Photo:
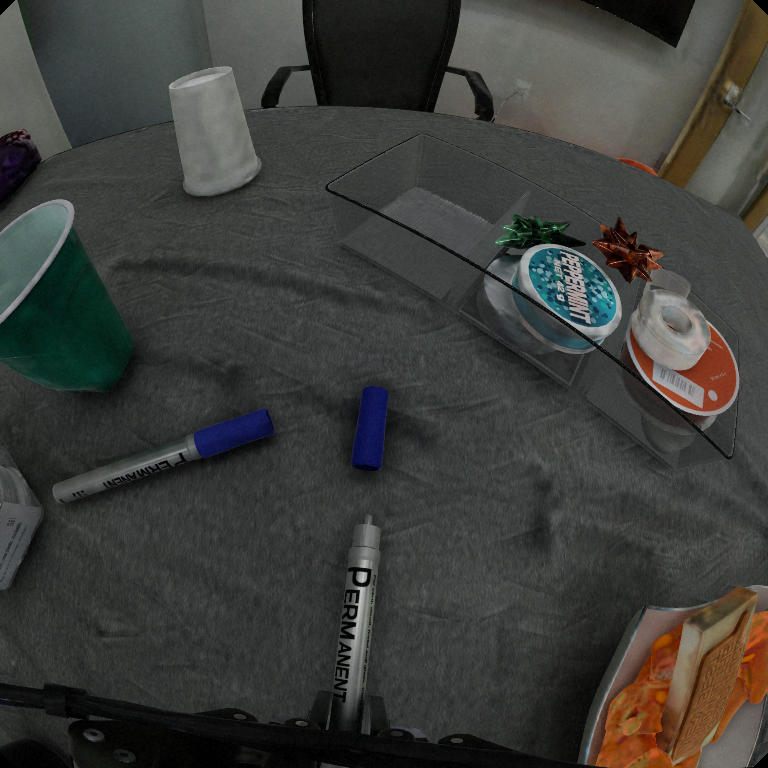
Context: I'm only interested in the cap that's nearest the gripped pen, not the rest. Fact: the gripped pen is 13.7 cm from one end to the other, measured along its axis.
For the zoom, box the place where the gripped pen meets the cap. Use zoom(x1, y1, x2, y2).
zoom(280, 410, 490, 620)
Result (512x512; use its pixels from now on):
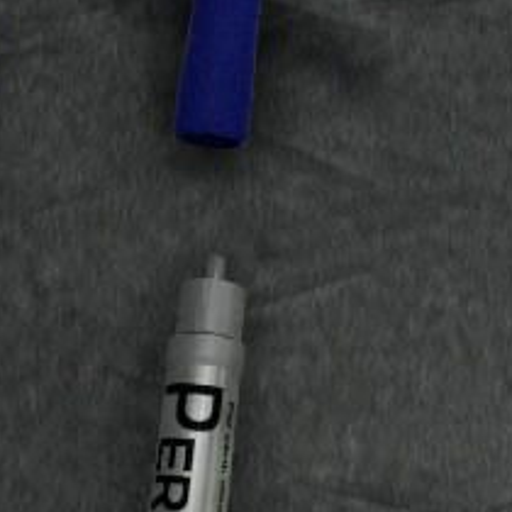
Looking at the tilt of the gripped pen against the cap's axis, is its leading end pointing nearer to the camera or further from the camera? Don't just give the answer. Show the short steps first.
If it were straight, the gripped pen would be seen about 85° from end-on
It's seen about 69° from end-on
Its tail end leans 85 - 69 = 16° nearer to the camera, so its leading end points further from the camera
So: further
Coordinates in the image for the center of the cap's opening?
(209, 140)
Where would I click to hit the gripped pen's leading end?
(217, 254)
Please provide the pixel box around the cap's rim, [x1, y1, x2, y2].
[177, 132, 241, 148]
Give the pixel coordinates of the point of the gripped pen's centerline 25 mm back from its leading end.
(204, 370)
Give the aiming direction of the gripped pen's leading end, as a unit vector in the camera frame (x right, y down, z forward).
[0.09, -0.75, 0.66]
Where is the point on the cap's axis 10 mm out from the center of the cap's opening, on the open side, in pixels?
(203, 184)
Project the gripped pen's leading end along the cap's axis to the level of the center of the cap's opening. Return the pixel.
(231, 133)
